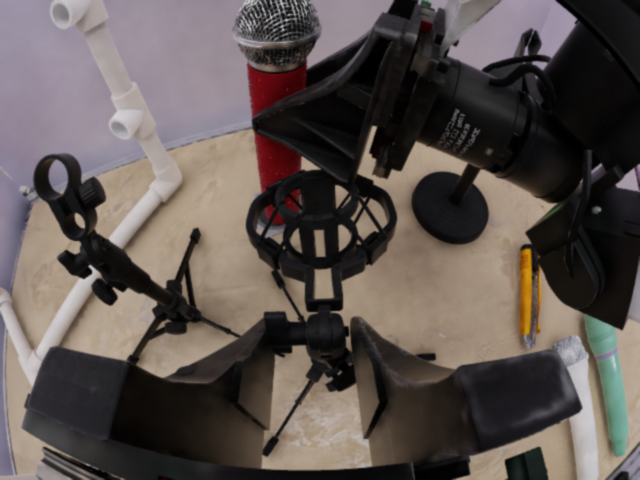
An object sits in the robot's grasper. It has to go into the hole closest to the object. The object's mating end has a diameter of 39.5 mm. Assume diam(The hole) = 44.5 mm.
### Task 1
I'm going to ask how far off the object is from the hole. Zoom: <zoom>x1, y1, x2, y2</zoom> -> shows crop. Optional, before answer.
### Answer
<zoom>240, 150, 360, 270</zoom>
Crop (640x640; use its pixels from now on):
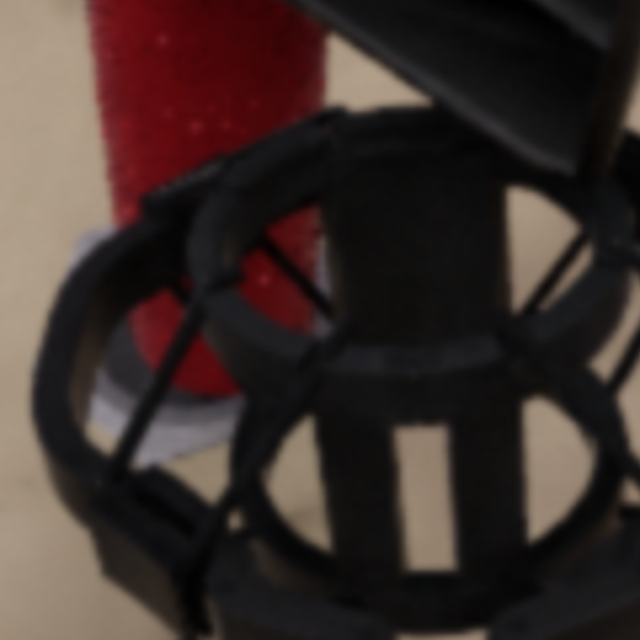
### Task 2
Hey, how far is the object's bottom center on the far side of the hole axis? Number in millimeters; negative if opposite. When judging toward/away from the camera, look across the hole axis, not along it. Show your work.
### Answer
Bottom at (222, 319), hole at (192, 317)
Gap along the axis ≈ 3.3 mm
Pushed straight in, it lands at (224, 327)
Its miss has a component of 17.9 px nearer to the camera
Scale that way ≈ 3.89 px/mm
Offset = 17.9 / 3.89 = 4.6 mm
=> -4.6
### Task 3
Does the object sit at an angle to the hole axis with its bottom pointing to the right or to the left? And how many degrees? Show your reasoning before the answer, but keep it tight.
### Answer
Bottom at (222, 319)
50 mm back along its center line: (215, 174)
If it were straight, that would be at (186, 168)
The difference has a component of 26.3 px to the right
At about 5.49 px/mm, that's 26.3 / 5.49 = 4.8 mm
Its top leans asin(4.8 / 50) = 6° that way, so its bottom points to the left
=> Left, 6°
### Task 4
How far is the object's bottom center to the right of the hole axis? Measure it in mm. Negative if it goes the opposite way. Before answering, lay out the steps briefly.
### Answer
Bottom at (222, 319), hole at (192, 317)
Gap along the axis ≈ 3.3 mm
Pushed straight in, it lands at (224, 327)
Its miss has a component of 28.6 px to the right
Scale that way ≈ 4.73 px/mm
Offset = 28.6 / 4.73 = 6.0 mm
=> +6.0
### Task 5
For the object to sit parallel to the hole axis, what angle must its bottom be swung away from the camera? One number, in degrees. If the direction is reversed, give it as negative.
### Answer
-3
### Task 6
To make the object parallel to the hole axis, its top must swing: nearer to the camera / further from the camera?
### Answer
Further
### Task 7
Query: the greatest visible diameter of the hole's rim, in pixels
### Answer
209 px
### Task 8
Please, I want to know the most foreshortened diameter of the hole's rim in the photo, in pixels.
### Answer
171 px
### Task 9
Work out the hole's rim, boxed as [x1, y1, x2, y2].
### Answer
[90, 233, 296, 407]
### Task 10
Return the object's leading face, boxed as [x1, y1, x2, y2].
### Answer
[132, 245, 312, 397]
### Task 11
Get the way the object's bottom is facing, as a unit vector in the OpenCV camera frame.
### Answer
[-0.09, 0.44, 0.89]
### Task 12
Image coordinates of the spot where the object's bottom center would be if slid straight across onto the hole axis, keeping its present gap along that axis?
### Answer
(190, 308)
